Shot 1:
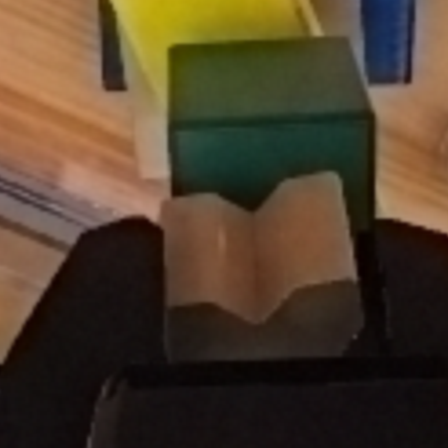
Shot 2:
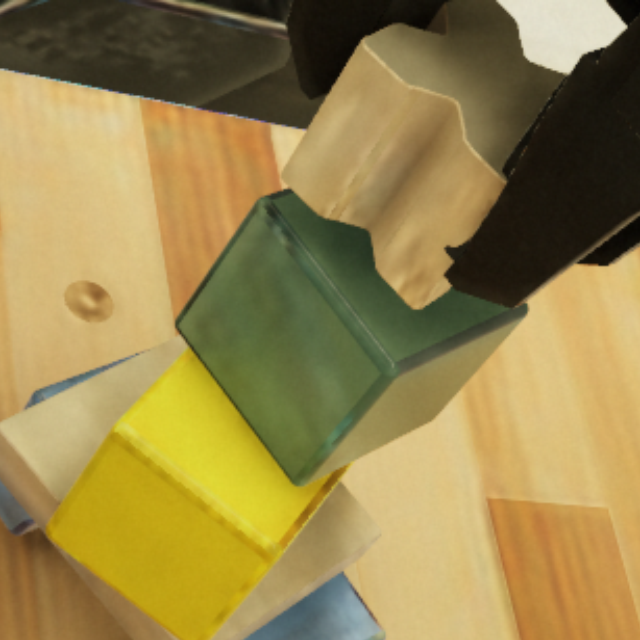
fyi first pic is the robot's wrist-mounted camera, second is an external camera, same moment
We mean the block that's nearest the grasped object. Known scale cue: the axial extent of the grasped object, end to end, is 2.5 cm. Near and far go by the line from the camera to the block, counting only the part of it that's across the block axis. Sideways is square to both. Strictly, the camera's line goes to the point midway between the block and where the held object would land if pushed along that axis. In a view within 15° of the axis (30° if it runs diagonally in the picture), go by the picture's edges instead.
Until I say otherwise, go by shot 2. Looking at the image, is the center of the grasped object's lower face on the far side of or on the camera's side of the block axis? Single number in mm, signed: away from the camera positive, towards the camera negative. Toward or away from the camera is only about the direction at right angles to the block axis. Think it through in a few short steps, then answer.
Shot 2: leading end at x=403, y=208, block at x=401, y=253
Shot 1: leading end at x=263, y=260, block at x=275, y=210
Let g be the gap along the axis, d the offset away from shot 2's camera, and s the offset to the right in shot 2
s ≈ -3.2 mm
In shot 2 it looks 4.7 mm out along the axis: 0.74 g + 0.67 d + 0.01 s = 4.7
In shot 1 it looks 6.5 mm out along the axis: 0.51 g - 0.83 d - 0.23 s = 6.5
Solving: g = 8.1 mm, d = -1.9 mm
Final answer: -1.9
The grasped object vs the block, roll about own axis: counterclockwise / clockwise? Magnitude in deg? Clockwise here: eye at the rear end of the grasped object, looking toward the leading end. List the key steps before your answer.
Across its leading end, its midline runs from x=336, y=141 to x=471, y=276
Matched to the block, that would run from x=345, y=137 to x=463, y=280
So it's rolled about 8° counterclockwise
Final answer: 8 degrees counterclockwise
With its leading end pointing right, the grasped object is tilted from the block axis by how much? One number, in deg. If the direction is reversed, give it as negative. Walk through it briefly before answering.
Leading end at x=403, y=208
20 mm back along its center line: x=474, y=105
If it were straight, that would be at x=479, y=109
The difference has a component of 6.1 px left
At about 8.36 px/mm, that's 6.1 / 8.36 = 0.7 mm
Its rear end leans asin(0.7 / 20) = 2° that way, so its leading end points right
Final answer: 2
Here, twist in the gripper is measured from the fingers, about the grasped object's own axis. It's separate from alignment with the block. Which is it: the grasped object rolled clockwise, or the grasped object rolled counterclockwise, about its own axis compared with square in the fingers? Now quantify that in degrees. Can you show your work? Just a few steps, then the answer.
Across its leading end, its midline runs from x=336, y=141 to x=471, y=276
Square in the fingers, that would run from x=345, y=137 to x=462, y=281
So it's rolled about 9° counterclockwise
Final answer: 9 degrees counterclockwise
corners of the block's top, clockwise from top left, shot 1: x=165, y=125, x=378, y=114, x=377, y=290, x=177, y=301
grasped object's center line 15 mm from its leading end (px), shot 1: x=267, y=326
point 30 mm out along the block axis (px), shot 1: x=293, y=337
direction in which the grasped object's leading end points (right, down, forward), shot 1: [0.01, -0.40, 0.92]
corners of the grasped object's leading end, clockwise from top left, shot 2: x=275, y=175, x=392, y=109, x=523, y=239, x=416, y=315
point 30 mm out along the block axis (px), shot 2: x=514, y=108
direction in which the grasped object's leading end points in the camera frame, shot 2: [-0.49, 0.55, 0.68]
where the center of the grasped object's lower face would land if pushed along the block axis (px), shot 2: x=375, y=245
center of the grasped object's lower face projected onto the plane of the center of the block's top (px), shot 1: x=259, y=229
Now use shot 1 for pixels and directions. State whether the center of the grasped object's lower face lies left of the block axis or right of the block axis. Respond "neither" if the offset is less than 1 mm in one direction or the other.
left
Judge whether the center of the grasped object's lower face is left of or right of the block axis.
left
